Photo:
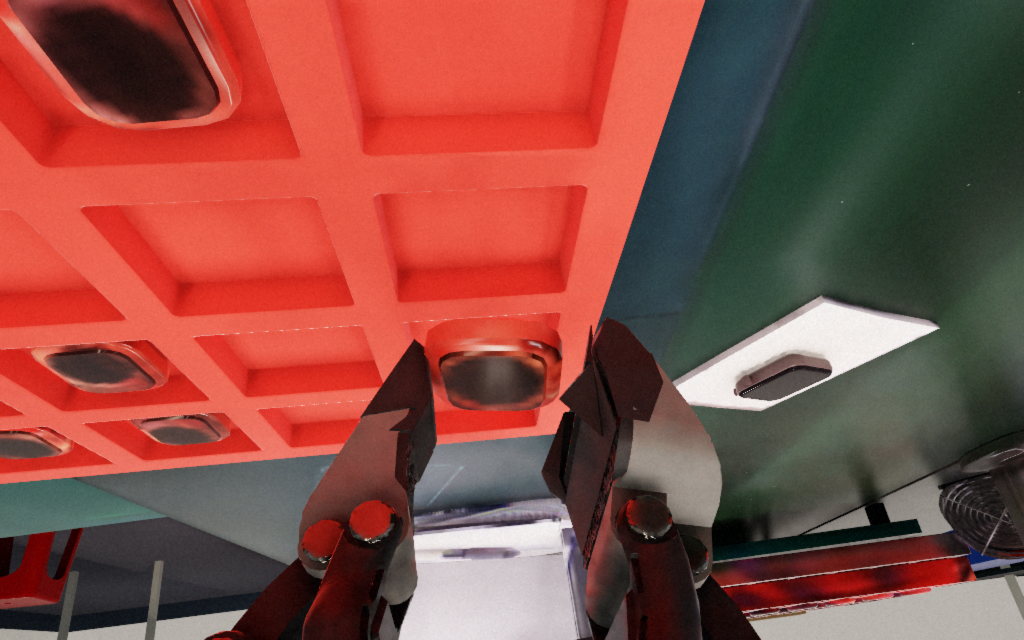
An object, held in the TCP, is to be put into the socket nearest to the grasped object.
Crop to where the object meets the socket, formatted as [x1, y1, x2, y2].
[370, 50, 810, 490]
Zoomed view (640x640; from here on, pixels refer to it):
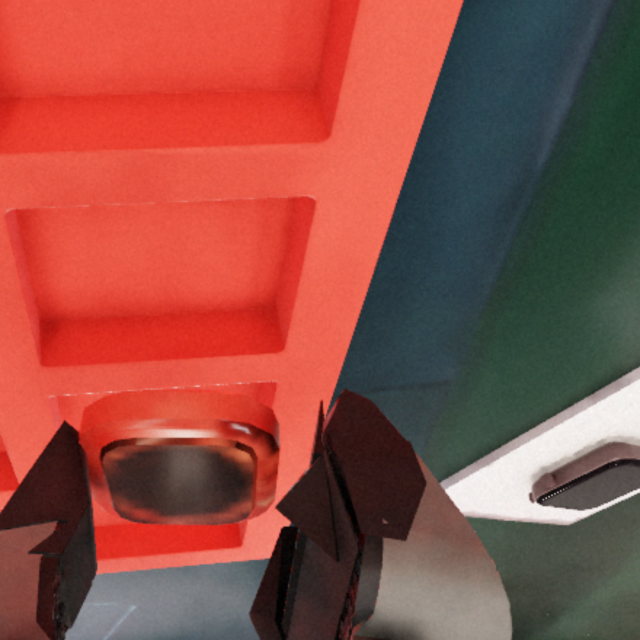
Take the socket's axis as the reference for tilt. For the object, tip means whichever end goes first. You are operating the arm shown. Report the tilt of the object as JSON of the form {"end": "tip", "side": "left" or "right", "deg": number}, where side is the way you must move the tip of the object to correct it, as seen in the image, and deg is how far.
{"end": "tip", "side": "left", "deg": 7.6}
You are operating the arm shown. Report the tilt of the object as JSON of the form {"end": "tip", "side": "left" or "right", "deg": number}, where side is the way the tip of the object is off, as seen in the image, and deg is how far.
{"end": "tip", "side": "right", "deg": 7.6}
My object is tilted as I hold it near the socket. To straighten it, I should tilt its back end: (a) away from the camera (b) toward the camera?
a
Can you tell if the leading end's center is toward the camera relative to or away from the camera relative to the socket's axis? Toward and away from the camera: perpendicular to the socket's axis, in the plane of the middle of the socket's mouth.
away
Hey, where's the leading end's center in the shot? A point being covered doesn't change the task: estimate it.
(182, 438)
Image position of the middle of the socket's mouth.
(163, 292)
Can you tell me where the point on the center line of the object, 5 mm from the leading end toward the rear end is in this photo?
(181, 464)
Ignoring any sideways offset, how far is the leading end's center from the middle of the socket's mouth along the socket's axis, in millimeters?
30.0 mm
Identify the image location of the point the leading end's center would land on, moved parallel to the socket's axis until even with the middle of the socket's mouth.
(165, 294)
